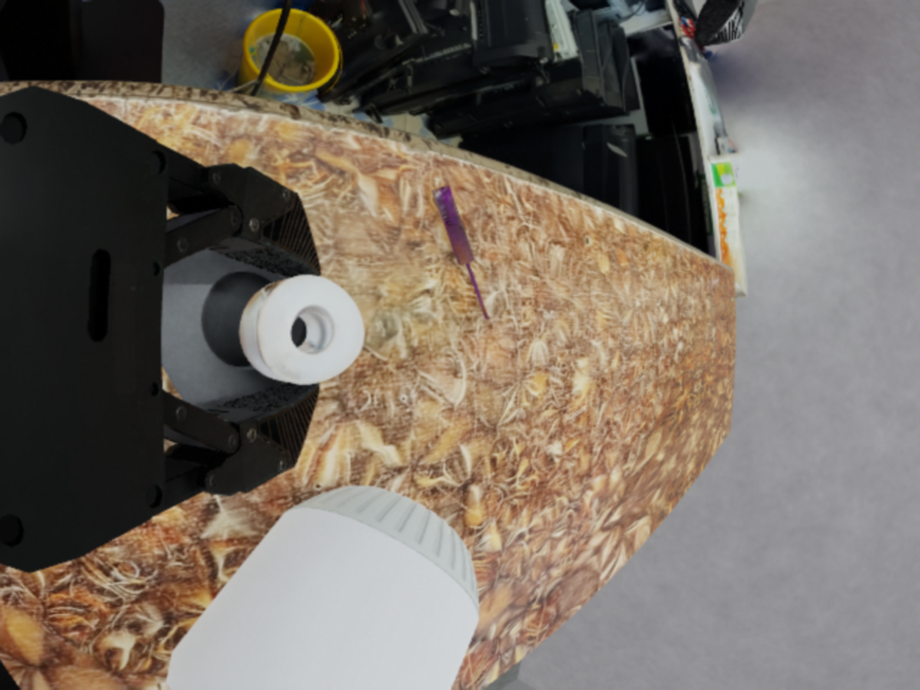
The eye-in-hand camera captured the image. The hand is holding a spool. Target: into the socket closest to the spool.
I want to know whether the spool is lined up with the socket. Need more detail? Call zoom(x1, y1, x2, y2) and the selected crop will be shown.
zoom(130, 200, 450, 520)
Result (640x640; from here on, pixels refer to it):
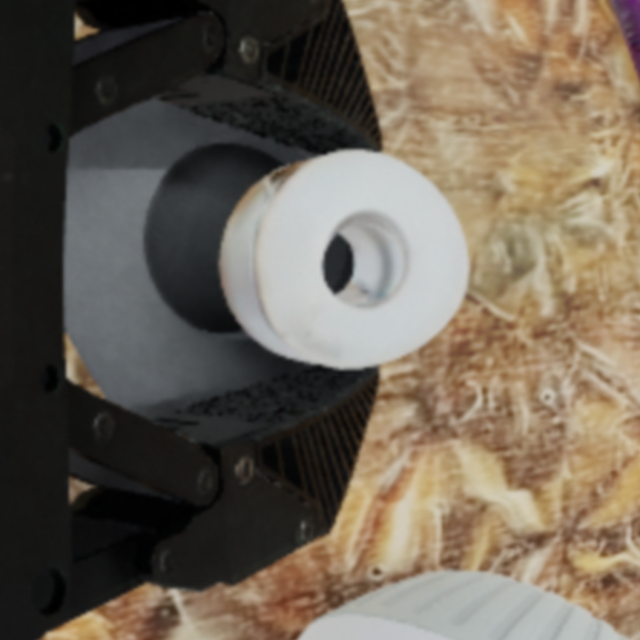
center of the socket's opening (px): (249, 240)
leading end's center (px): (321, 264)
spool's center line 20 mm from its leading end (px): (349, 264)
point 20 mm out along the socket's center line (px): (271, 238)
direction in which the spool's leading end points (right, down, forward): [-0.68, -0.03, 0.73]
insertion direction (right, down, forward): [-0.69, -0.03, 0.73]
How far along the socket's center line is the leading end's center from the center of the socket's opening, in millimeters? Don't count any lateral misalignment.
Unclear from this far: roughly 0 to 18 mm. A closer look would help.
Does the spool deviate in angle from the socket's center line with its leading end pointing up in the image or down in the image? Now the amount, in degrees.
0°
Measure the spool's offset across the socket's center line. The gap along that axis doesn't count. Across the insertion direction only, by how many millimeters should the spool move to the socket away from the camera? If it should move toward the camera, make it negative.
-18 mm
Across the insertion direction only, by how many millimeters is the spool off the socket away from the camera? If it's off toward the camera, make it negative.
+18 mm
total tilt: 0°
